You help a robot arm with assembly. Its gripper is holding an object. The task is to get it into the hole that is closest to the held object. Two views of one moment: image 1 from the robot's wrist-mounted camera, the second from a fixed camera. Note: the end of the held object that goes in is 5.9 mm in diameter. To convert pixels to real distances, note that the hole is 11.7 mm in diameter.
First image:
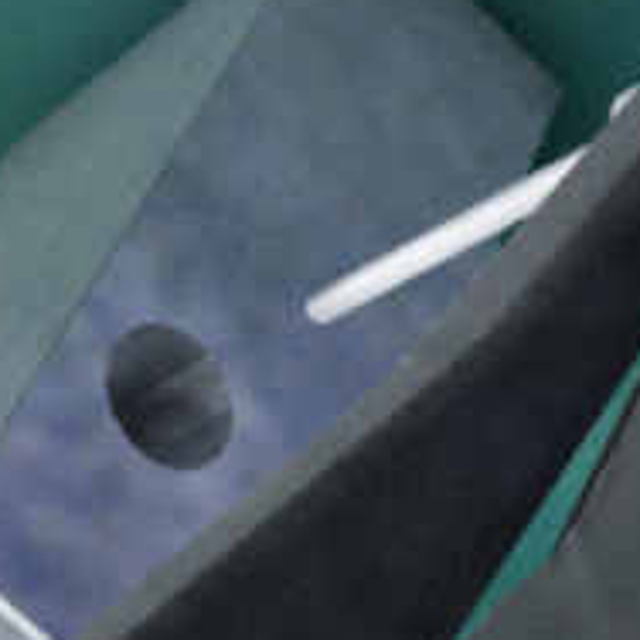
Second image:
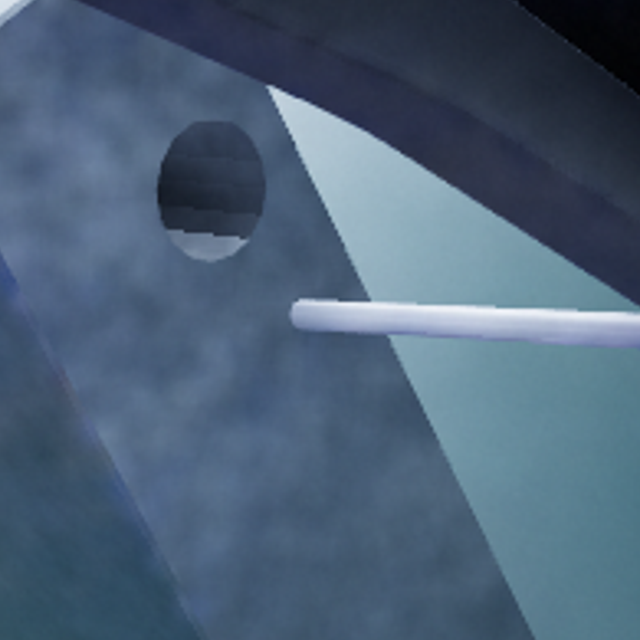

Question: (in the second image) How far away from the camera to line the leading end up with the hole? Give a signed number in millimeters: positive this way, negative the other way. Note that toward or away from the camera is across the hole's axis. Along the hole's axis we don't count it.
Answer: -3
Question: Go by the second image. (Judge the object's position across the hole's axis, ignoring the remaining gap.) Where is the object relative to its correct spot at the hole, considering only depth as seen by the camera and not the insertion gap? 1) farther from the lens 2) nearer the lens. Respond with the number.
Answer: 1
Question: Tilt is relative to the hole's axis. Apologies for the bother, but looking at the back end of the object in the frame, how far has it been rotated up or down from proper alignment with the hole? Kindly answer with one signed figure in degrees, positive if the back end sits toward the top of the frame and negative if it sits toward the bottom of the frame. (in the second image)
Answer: +4°
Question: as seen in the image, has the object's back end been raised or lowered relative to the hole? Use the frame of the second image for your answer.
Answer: it's been raised.
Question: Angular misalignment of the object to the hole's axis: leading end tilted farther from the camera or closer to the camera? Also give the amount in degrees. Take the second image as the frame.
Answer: Farther, 4°
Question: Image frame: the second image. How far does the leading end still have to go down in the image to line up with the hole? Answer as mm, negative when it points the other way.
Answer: -9
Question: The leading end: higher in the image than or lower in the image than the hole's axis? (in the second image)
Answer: Lower
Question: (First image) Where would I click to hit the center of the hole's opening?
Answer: x=170, y=395
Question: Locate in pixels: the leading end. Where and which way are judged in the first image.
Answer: x=315, y=311
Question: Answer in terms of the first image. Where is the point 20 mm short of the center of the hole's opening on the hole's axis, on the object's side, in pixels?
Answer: x=334, y=291
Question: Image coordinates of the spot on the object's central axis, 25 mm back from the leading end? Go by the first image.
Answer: x=527, y=194
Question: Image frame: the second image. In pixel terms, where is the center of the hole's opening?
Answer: x=212, y=189
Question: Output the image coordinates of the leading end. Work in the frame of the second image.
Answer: x=298, y=314
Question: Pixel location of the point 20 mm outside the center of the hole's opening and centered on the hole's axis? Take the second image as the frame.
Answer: x=398, y=206
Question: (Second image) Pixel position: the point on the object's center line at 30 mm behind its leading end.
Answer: x=603, y=331
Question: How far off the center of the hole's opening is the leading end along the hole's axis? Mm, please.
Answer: 9 mm
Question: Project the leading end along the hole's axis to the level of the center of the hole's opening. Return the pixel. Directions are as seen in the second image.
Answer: x=223, y=302
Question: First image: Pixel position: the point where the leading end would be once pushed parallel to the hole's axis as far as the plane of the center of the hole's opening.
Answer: x=248, y=353
